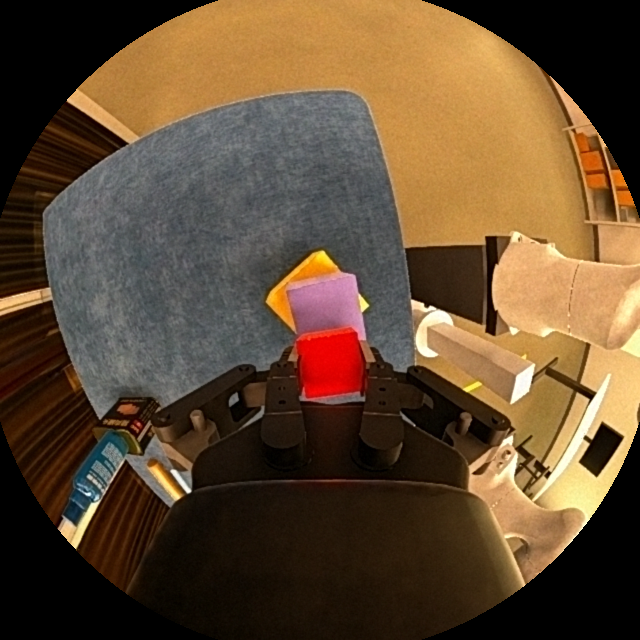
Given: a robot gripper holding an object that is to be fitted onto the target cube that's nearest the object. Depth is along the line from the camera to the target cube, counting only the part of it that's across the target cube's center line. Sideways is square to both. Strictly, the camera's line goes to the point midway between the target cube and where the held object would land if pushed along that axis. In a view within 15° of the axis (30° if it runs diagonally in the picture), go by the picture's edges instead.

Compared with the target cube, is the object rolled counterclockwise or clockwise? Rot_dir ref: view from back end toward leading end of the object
Clockwise
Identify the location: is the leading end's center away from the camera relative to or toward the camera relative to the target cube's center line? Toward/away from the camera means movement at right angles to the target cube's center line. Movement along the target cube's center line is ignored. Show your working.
Leading end at (331, 354), target cube at (328, 316)
Gap along the axis ≈ 9.9 mm
Pushed straight on, it lands at (328, 349)
Its miss has a component of 28.1 px away from the camera
Scale that way ≈ 1.29 px/mm
Offset = 28.1 / 1.29 = 21.8 mm
Answer: Away
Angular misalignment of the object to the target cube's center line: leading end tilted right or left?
Right
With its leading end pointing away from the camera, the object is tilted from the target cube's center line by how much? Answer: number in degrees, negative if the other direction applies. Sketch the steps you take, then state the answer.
Leading end at (331, 354)
30 mm back along its center line: (331, 365)
If it were straight, that would be at (341, 374)
The difference has a component of 12.0 px toward the camera
At about 1.49 px/mm, that's 12.0 / 1.49 = 8.1 mm
Its back end leans asin(8.1 / 30) = 16° that way, so its leading end points away from the camera
Answer: 16
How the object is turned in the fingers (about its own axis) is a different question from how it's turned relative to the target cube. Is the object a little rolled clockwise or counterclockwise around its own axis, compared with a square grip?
Counterclockwise
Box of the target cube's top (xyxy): [285, 274, 366, 356]
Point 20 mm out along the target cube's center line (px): (334, 323)
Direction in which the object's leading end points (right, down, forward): [0.05, -0.05, 1.00]
